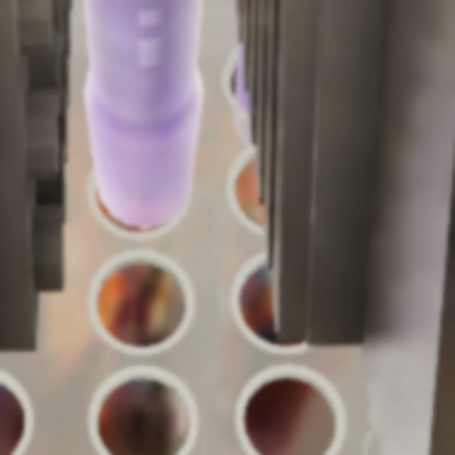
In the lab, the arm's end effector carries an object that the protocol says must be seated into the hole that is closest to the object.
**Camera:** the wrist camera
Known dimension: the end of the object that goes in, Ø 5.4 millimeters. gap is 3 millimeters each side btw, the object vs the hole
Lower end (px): x=144, y=223
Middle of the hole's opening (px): x=141, y=301
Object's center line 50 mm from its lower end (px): x=143, y=68
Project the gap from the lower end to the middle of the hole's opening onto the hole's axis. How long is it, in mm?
Hard to tell from nearly end-on: about 18 to 41 mm. A look from the side would help.
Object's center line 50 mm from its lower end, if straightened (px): x=144, y=68
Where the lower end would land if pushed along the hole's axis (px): x=144, y=270
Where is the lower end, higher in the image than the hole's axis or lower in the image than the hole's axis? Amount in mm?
Higher, 4.0 mm
